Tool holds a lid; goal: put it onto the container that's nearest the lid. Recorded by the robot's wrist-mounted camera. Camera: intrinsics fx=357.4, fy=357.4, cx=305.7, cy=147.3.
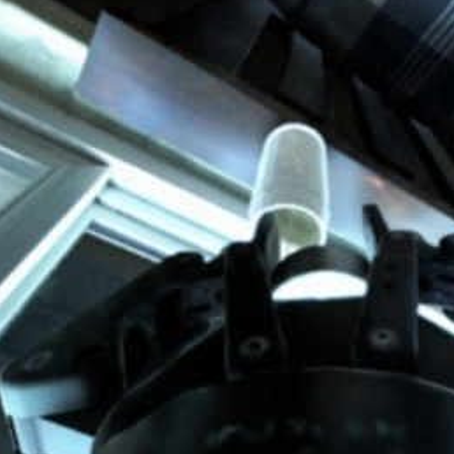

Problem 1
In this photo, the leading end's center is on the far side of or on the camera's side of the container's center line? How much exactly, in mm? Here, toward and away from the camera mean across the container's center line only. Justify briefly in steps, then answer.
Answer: Leading end at (323, 286), container at (287, 234)
Gap along the axis ≈ 34.9 mm
Pushed straight on, it lands at (321, 227)
Its miss has a component of 8.2 px towards the camera
Scale that way ≈ 1.56 px/mm
Offset = 8.2 / 1.56 = 5.3 mm
Answer: camera's side, 5.3 mm
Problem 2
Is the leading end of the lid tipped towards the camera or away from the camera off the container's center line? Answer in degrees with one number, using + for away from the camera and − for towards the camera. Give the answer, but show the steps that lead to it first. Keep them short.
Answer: If it were straight, the lid would be seen about 50° from end-on
It's seen about 47° from end-on
Its back end leans 50 - 47 = 3° towards the camera, so its leading end points away from the camera
Answer: +3
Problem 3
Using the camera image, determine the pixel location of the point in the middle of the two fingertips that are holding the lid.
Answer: (321, 227)
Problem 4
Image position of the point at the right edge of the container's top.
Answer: (326, 235)
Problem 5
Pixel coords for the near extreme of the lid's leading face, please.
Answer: (326, 244)
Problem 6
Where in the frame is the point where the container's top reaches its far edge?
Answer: (287, 262)
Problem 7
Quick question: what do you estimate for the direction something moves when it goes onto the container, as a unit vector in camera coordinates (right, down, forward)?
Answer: [0.01, -0.48, 0.87]
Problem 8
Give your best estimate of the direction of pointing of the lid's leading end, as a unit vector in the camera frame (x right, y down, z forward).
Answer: [0.01, -0.44, 0.90]
